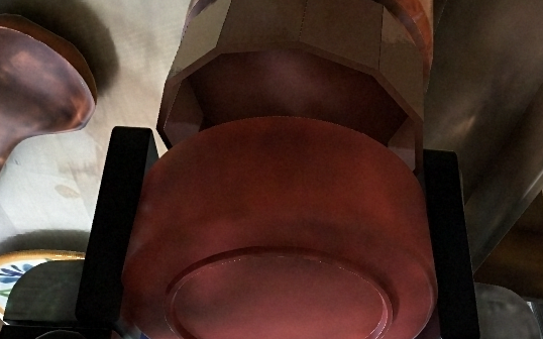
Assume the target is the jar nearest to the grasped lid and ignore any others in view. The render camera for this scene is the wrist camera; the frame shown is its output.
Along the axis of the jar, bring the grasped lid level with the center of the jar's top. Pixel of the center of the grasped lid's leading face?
(287, 193)
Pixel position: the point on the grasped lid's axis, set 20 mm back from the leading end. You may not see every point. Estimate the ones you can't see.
(279, 315)
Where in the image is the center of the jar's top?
(288, 148)
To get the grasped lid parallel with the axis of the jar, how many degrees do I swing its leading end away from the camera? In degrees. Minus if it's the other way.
-7.9
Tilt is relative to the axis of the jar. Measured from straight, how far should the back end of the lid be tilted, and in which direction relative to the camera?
7.9°, away from the camera
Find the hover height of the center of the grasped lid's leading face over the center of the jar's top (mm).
8.0 mm
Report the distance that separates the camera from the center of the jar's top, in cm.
10.0 cm
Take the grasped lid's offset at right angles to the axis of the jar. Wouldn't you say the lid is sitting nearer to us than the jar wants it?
No
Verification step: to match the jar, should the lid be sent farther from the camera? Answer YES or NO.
NO
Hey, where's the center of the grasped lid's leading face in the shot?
(281, 225)
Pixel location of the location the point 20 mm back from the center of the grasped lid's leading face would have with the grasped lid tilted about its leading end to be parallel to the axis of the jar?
(264, 320)
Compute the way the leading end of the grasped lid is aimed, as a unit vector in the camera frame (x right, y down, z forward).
[0.01, -0.74, 0.68]
